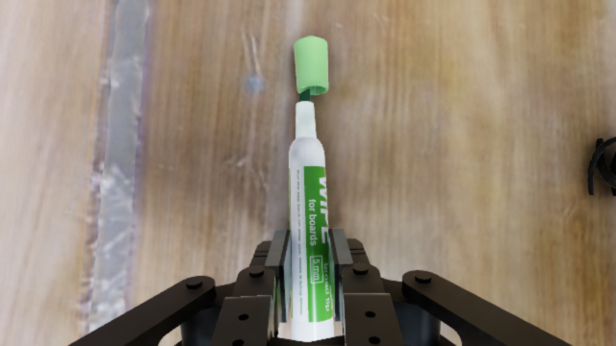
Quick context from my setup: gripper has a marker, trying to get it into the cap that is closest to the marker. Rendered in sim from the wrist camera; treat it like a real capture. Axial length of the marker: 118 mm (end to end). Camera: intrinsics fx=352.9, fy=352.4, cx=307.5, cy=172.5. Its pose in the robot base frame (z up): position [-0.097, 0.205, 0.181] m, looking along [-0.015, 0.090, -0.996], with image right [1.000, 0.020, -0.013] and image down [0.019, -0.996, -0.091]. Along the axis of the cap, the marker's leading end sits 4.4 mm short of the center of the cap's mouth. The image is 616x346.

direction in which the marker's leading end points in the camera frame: [-0.03, -0.99, 0.10]

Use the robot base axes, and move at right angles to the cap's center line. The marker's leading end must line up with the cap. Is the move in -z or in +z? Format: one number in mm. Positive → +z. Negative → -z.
-15.6

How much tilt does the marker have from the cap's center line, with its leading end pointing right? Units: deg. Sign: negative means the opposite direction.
0.8
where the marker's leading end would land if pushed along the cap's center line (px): x=305, y=79

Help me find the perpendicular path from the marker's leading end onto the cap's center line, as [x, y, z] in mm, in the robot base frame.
[3.2, 0.2, -15.6]

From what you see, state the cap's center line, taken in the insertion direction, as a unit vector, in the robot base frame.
[-0.07, 1.00, 0.00]
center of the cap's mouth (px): x=312, y=90
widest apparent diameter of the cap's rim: 27 px
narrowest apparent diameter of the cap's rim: 9 px
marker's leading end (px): x=306, y=89

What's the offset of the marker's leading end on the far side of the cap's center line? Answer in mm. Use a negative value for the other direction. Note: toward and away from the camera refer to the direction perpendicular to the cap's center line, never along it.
-15.7
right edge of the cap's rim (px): x=326, y=89
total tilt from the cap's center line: 0.9°
